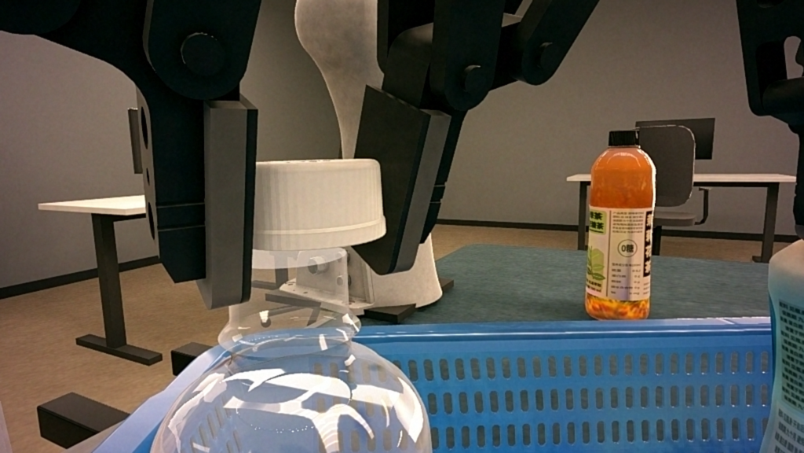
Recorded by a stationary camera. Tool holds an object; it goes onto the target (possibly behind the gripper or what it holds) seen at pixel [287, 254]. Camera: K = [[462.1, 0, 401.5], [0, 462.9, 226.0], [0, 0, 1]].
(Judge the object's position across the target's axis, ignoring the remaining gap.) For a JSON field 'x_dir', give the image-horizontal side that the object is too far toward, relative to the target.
right
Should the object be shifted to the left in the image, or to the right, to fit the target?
It should be shifted to the left.
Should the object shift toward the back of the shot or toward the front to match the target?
Toward the back
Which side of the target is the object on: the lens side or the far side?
the lens side
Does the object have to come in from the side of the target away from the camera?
No
